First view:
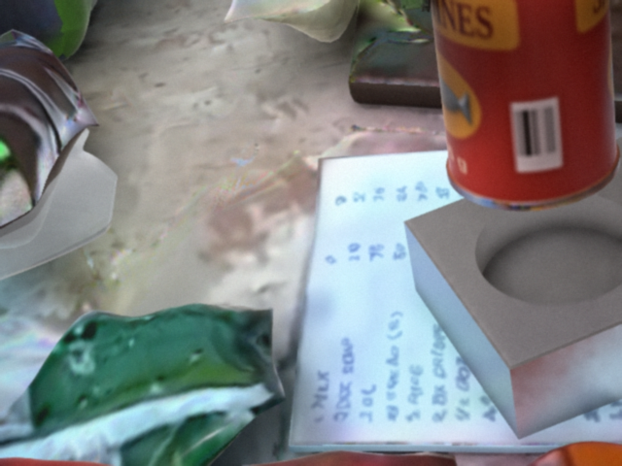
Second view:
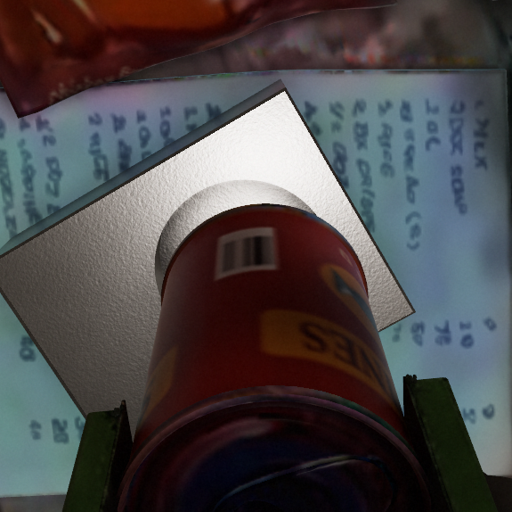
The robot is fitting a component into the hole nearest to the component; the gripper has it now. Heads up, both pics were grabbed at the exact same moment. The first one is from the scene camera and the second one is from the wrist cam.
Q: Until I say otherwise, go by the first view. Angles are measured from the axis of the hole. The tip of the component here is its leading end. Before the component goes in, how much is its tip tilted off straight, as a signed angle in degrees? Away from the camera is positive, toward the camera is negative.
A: -8°

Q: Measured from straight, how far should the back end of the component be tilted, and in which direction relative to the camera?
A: 8°, toward the camera

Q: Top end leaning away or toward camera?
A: away

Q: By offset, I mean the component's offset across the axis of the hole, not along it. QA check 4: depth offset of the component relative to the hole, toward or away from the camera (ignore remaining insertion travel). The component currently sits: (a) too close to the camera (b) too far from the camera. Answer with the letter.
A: a

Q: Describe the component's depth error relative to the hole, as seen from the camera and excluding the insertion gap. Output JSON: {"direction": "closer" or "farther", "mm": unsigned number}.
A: {"direction": "closer", "mm": 2.8}

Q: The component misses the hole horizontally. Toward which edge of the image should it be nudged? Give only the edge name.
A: right

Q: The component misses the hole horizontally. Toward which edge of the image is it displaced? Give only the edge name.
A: left

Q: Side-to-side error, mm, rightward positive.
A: -5.8 mm
